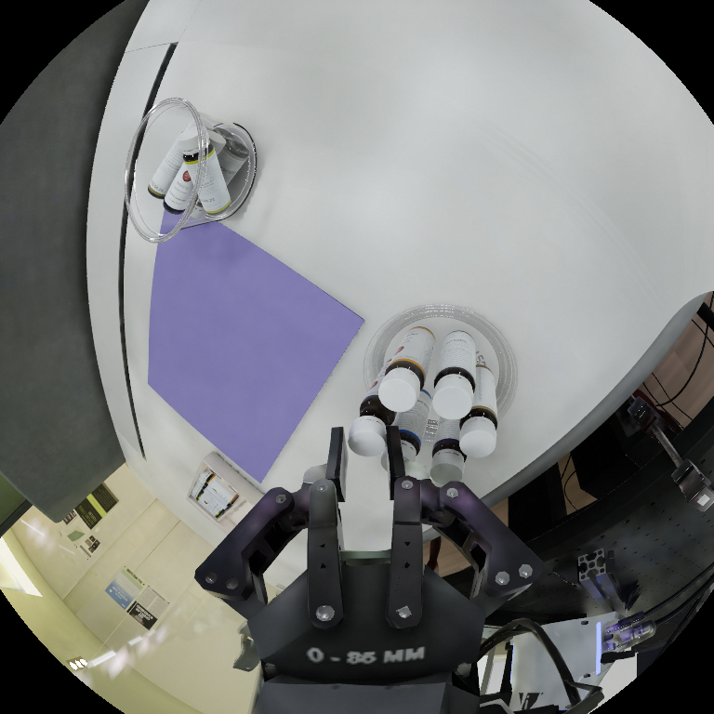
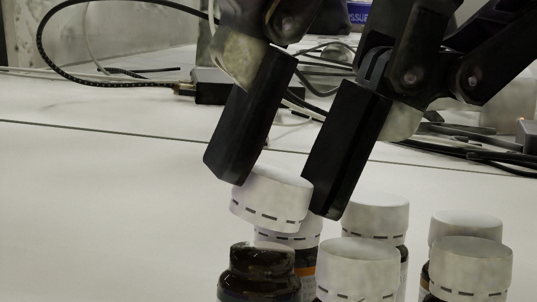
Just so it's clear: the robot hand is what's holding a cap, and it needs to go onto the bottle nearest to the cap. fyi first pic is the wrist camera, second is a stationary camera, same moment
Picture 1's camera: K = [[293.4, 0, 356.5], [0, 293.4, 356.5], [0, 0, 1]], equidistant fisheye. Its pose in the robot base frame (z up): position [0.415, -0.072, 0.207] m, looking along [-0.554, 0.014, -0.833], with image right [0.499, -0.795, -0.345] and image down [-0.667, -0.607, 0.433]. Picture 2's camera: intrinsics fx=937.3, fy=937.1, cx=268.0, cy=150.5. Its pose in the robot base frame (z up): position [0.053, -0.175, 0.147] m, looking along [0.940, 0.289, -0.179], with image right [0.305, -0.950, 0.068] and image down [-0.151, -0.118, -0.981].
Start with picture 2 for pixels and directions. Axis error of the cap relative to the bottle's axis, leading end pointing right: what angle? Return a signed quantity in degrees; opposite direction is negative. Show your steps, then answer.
Leading end at (263, 219)
10 mm back along its center line: (274, 185)
If it were straight, that would be at (265, 184)
The difference has a component of 8.7 px right
At about 3.59 px/mm, that's 8.7 / 3.59 = 2.4 mm
Its rear end leans asin(2.4 / 10) = 14° that way, so its leading end points left
=> -14
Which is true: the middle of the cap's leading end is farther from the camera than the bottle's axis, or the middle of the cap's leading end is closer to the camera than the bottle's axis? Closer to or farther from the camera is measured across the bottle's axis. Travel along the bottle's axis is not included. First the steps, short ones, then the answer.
Picture 2: leading end at (263, 219), bottle at (262, 249)
Picture 1: leading end at (368, 428), bottle at (372, 422)
Let g be the gap along the axis, d the offset away from picture 2's camera, and s the offset to the right in picture 2
s ≈ -0.4 mm
In picture 2 it looks 8.6 mm out along the axis: 0.96 g + 0.28 d = 8.6
In picture 1 it looks 4.0 mm out along the axis: 0.68 g - 0.73 d - 0.04 s = 4.0
Solving: g = 8.3 mm, d = 2.3 mm
=> farther
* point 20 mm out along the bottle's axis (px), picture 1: (361, 444)
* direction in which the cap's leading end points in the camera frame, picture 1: [0.11, -0.49, 0.86]
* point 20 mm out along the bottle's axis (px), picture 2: (267, 180)
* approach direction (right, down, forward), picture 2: [-0.07, 0.98, 0.18]
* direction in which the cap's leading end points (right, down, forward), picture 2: [-0.31, 0.94, 0.15]
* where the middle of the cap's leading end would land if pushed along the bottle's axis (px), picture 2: (261, 247)
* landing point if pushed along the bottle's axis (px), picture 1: (372, 420)
